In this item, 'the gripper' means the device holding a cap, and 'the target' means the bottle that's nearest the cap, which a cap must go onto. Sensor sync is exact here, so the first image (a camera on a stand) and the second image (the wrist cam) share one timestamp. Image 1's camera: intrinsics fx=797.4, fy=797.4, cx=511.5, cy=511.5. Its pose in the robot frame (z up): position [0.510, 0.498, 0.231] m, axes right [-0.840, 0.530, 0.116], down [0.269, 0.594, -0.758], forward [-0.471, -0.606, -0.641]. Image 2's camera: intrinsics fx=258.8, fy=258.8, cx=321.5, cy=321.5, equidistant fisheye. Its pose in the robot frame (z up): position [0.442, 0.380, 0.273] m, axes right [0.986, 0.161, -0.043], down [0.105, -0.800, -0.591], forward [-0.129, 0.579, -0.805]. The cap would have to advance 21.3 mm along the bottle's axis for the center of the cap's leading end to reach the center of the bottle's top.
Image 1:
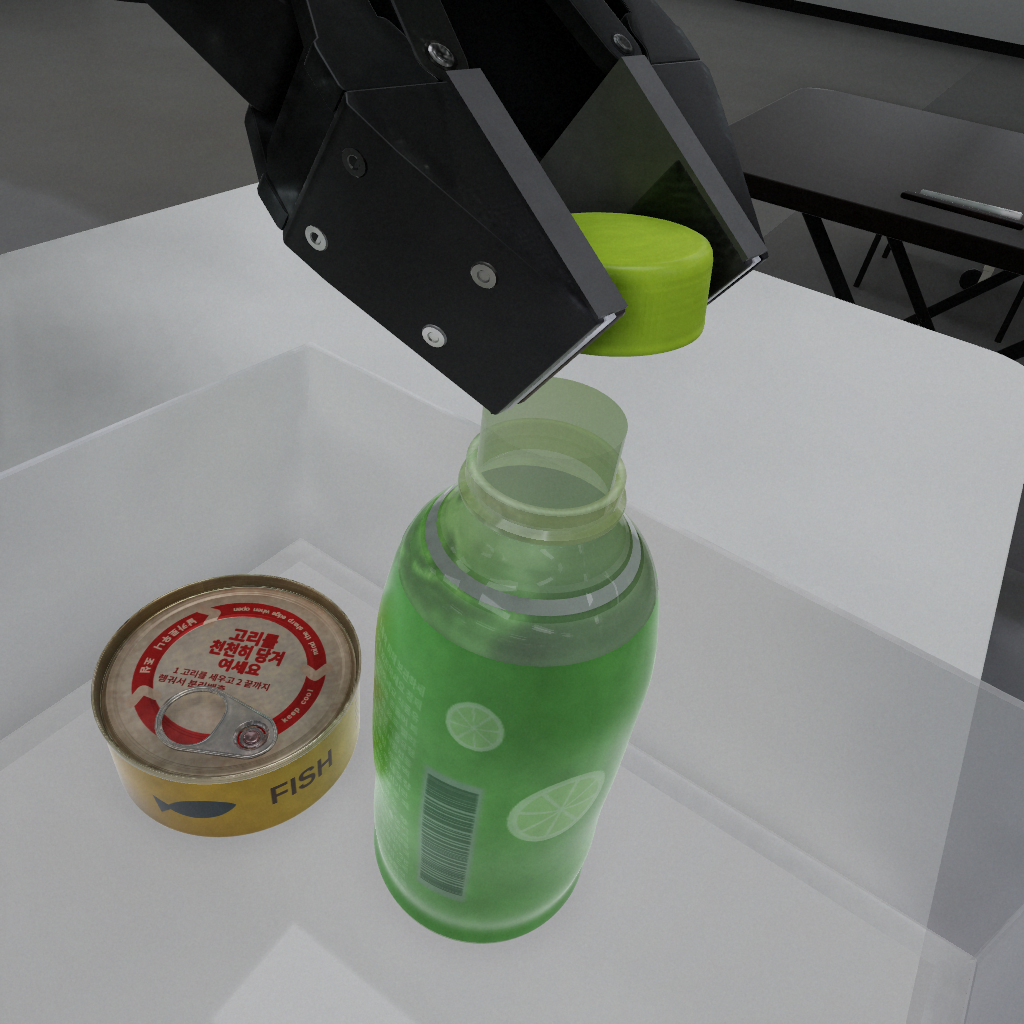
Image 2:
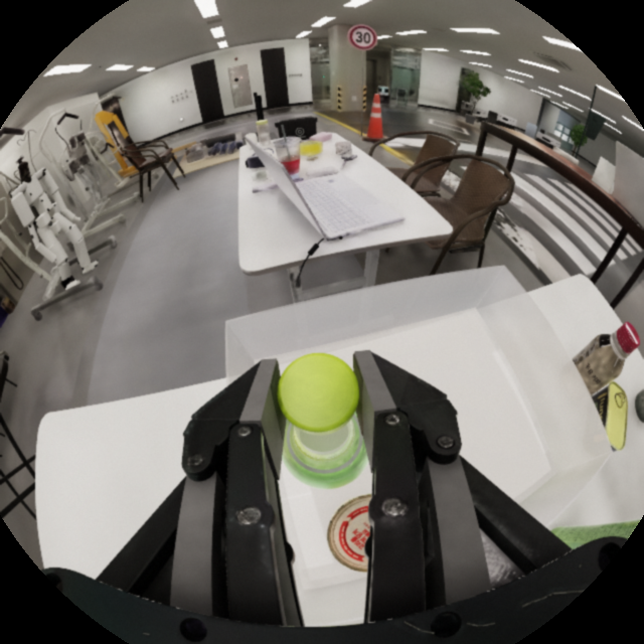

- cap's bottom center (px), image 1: [605, 317]
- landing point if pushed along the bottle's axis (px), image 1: [581, 430]
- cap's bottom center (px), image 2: [319, 397]
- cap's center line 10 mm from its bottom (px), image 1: [611, 251]
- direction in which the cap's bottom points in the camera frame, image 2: [0.04, 0.48, 0.88]
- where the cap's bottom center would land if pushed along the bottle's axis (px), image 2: [321, 412]
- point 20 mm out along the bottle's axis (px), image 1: [574, 309]
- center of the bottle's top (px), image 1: [555, 414]
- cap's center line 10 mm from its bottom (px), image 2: [318, 391]

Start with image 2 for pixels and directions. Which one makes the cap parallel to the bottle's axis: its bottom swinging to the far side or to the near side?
near side

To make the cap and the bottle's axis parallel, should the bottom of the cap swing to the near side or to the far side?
near side

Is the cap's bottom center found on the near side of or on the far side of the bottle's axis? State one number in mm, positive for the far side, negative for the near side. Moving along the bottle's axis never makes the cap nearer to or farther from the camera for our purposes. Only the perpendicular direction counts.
6.0

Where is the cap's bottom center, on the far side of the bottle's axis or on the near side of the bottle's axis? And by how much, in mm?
far side, 6.0 mm
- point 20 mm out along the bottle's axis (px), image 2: [320, 412]
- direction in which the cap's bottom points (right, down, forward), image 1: [-0.02, 0.82, 0.57]
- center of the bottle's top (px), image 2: [322, 424]

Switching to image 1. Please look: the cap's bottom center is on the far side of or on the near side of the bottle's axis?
near side
